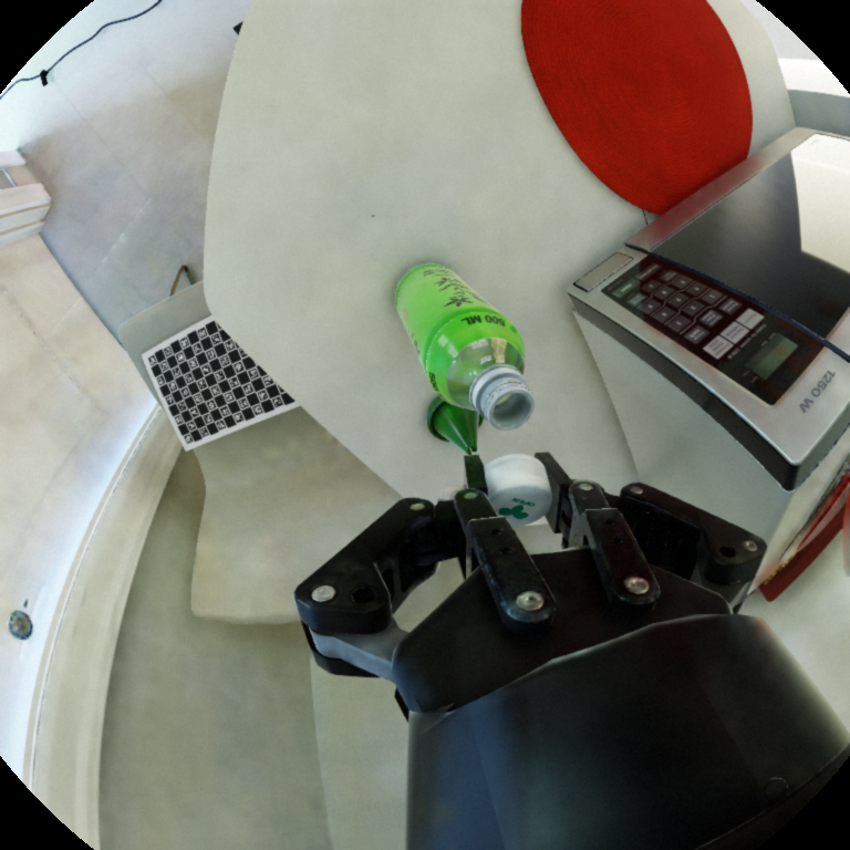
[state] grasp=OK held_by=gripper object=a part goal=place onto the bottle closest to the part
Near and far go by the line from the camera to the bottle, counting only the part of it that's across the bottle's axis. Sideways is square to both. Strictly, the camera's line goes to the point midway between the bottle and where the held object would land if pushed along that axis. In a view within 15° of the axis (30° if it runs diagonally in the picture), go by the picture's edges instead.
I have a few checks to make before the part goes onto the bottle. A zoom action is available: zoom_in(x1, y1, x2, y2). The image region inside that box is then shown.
zoom_in(420, 340, 620, 540)
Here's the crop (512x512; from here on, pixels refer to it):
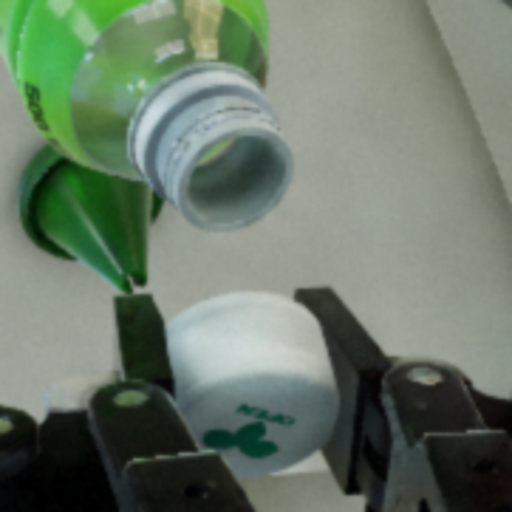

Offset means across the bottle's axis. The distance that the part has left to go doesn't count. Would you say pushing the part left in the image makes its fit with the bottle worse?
Yes

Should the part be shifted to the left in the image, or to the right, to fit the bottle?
It should be shifted to the right.

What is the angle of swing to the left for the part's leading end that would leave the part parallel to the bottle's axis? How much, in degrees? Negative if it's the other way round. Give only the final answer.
12

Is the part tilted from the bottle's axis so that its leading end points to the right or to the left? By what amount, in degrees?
Right, 12°

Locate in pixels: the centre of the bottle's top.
(237, 182)

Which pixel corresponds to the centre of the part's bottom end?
(236, 350)

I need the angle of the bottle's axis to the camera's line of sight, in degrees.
42°

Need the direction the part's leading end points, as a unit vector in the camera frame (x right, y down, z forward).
[0.01, -0.64, 0.76]

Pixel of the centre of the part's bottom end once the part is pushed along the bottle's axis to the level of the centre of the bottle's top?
(166, 222)

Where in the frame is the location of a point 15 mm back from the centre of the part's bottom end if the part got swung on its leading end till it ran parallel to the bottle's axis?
(270, 414)

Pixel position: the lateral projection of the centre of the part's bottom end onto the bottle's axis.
(318, 303)
